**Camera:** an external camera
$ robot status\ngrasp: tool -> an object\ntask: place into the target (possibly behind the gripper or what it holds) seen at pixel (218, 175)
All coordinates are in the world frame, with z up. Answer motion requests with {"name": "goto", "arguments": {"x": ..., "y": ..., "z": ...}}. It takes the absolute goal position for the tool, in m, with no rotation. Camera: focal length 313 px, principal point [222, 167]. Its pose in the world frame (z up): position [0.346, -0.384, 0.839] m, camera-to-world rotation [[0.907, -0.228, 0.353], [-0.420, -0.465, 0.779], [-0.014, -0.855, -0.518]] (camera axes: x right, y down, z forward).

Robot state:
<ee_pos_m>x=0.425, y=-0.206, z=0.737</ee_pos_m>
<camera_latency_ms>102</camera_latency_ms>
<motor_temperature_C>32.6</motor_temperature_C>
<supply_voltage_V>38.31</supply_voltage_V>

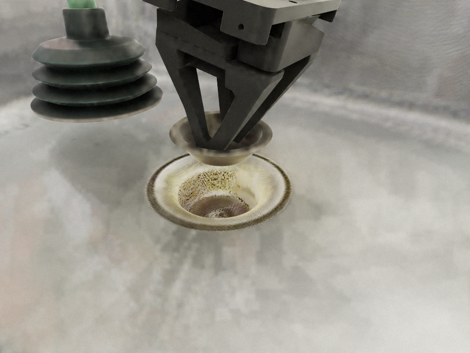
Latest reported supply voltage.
38.31 V
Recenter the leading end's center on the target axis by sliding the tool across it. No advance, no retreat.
{"name": "goto", "arguments": {"x": 0.413, "y": -0.228, "z": 0.737}}
